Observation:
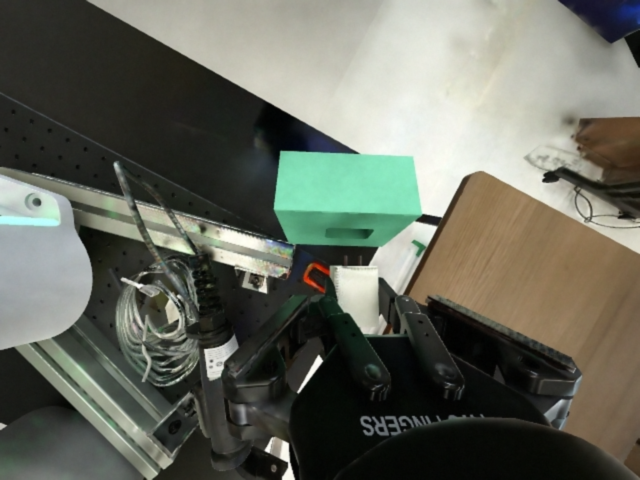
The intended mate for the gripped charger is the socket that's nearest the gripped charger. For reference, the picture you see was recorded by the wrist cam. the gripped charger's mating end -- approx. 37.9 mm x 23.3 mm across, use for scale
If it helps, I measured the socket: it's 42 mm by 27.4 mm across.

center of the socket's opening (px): [348, 233]
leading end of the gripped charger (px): [352, 255]
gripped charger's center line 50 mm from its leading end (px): [353, 315]
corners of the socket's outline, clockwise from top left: [326, 227], [375, 229], [366, 239], [324, 237]
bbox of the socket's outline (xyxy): [324, 227, 375, 239]
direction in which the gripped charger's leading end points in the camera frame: [0.01, -0.99, 0.13]
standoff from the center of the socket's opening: 21.1 mm
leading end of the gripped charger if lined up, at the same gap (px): [348, 256]
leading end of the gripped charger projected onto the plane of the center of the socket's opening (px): [352, 233]
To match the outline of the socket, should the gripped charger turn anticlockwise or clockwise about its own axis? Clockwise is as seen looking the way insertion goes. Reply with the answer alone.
anticlockwise
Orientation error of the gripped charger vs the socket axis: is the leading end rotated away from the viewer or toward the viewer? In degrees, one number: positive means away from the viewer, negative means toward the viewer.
-11
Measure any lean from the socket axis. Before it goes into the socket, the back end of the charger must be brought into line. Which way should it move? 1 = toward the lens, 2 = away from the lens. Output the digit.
1
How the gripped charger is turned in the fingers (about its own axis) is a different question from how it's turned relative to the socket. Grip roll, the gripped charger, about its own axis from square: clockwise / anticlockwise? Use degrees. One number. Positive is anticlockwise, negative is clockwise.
-6
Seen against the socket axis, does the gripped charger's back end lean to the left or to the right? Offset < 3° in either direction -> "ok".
ok
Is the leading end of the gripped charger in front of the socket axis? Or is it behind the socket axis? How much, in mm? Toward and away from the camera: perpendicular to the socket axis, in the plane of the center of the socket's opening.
Unclear from this view: somewhere between 6.0 mm in front and 6.0 mm behind. A closer look or another angle would help.
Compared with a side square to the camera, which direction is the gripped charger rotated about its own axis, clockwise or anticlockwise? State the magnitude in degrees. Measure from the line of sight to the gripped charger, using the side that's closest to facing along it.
clockwise, 18°
